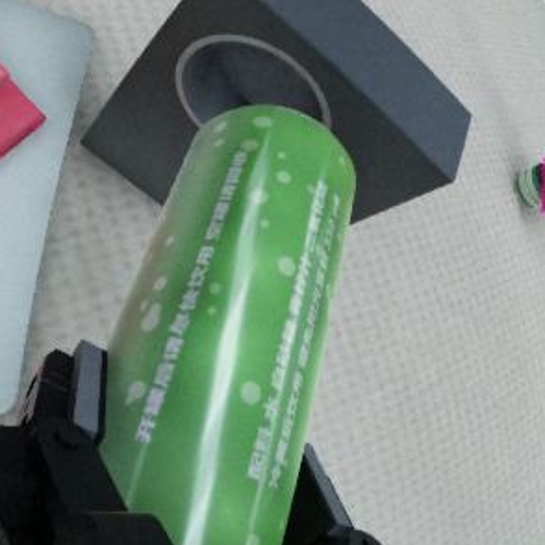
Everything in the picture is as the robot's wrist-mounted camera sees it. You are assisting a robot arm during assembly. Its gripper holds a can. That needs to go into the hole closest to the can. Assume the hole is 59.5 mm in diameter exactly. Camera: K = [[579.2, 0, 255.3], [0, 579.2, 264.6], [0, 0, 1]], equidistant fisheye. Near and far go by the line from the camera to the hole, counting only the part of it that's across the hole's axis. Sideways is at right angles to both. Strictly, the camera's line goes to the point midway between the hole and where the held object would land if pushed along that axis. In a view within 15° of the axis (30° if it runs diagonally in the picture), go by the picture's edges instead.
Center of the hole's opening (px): (250, 104)
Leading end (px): (276, 158)
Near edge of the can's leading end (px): (306, 111)
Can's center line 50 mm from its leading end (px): (238, 280)
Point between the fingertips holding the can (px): (184, 427)
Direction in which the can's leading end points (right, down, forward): [0.23, -0.81, 0.54]
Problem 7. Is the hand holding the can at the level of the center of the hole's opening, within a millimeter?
No
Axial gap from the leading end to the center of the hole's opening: 27.7 mm
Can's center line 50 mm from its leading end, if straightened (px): (210, 276)
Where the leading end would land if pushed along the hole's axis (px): (304, 107)
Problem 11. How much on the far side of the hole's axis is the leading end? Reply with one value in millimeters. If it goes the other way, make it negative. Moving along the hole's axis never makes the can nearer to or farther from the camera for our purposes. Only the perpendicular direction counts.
-14.6
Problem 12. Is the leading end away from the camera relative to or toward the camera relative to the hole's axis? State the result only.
Toward
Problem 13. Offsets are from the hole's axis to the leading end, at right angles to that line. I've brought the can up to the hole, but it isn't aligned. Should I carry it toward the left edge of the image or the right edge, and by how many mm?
The left edge, 18.1 mm
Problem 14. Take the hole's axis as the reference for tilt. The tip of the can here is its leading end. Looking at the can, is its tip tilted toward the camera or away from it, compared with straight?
away
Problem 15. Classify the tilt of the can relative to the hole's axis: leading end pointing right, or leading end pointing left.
Left
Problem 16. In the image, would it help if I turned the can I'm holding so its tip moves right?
Yes
